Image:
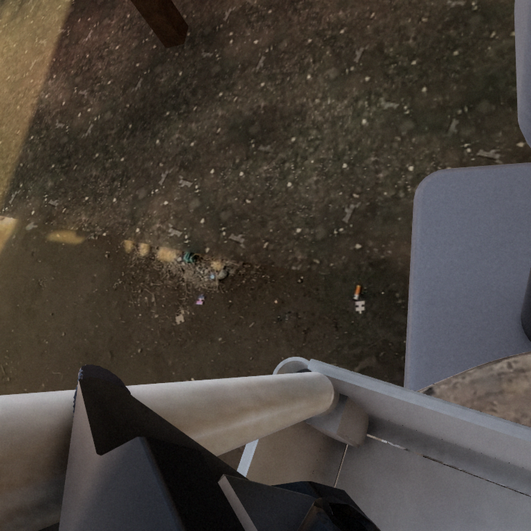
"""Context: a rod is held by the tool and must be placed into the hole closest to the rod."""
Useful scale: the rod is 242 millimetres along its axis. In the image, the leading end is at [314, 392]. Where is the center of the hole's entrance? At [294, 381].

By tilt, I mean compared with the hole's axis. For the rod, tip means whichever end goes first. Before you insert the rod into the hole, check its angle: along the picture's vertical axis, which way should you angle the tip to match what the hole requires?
Down
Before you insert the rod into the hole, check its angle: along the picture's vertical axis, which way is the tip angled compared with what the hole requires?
Up
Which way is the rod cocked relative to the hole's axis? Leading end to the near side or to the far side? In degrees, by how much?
far side, 8 deg
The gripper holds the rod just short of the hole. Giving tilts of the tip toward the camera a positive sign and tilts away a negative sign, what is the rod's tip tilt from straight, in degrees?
-8°
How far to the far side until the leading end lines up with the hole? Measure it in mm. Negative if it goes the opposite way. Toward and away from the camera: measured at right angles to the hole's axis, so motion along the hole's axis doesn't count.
9.6
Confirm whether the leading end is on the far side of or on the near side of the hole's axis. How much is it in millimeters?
near side, 9.6 mm
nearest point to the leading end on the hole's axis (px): [291, 380]
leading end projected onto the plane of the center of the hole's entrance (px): [316, 393]
